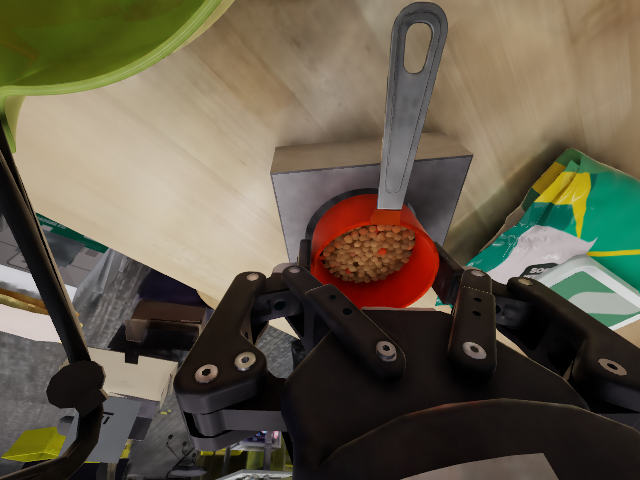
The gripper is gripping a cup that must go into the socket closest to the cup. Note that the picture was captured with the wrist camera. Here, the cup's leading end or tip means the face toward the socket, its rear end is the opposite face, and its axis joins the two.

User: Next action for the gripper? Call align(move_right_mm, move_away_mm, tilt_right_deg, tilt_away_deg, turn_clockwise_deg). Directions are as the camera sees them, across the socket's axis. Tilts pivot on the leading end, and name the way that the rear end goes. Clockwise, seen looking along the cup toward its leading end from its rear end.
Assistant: align(-1.8, 0.7, 0, 7, 0)
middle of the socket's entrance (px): (360,237)
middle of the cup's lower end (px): (364,242)
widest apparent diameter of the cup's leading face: 107 px
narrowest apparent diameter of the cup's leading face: 85 px
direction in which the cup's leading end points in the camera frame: [-0.01, -0.57, 0.82]
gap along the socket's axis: 6 mm
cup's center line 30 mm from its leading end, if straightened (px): (374,275)
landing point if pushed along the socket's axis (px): (363,236)
